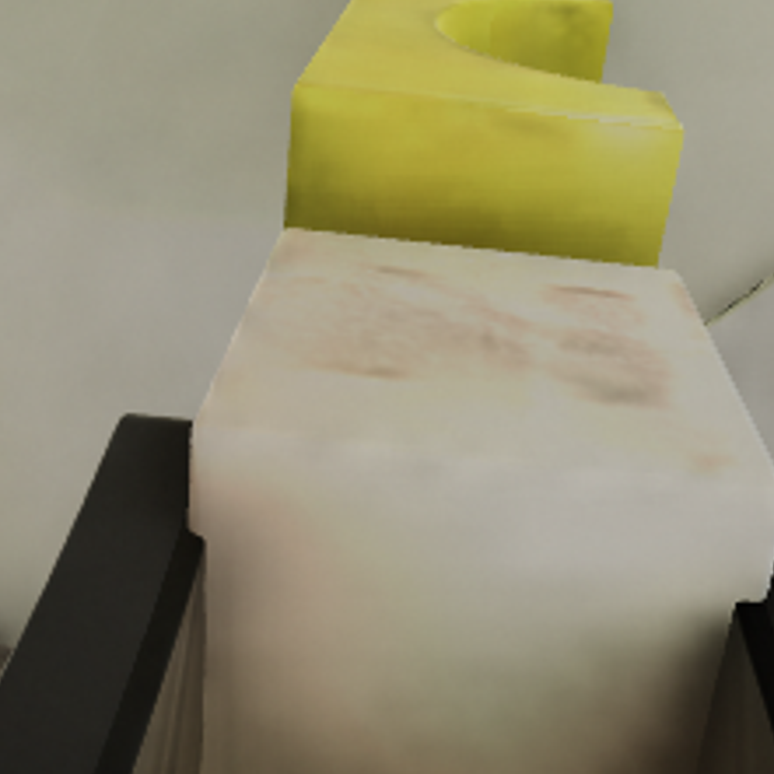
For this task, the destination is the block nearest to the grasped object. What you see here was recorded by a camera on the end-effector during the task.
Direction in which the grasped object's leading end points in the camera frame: [0.09, -0.33, 0.94]
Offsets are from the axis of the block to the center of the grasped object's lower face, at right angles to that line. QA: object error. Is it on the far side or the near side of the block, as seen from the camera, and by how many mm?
Far side, 8.0 mm
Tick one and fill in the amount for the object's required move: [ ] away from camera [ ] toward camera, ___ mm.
Toward camera, 8.0 mm
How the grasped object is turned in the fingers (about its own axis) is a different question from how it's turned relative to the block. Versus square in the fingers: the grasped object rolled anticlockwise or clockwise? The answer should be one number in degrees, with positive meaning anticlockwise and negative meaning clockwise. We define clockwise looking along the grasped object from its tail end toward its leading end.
-0.6
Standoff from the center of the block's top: 7.7 mm
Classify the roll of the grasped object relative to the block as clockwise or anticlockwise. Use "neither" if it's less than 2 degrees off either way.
neither
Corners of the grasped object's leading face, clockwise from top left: x=281, y=224, x=680, y=267, x=615, y=599, x=260, y=554
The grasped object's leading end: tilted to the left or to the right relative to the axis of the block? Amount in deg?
1.3 degrees left
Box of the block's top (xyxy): [269, 80, 688, 463]
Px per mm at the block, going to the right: 12.7
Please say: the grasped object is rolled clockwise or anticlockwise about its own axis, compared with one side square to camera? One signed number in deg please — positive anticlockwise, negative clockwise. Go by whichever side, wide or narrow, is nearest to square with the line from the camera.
-6.0
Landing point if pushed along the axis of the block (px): x=458, y=370
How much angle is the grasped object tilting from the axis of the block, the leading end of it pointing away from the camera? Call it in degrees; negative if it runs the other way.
2.3
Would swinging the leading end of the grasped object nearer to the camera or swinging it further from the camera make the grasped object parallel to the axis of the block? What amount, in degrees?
2.3 degrees nearer
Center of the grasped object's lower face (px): x=456, y=420
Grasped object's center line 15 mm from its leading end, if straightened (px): x=449, y=548
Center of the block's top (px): x=463, y=281
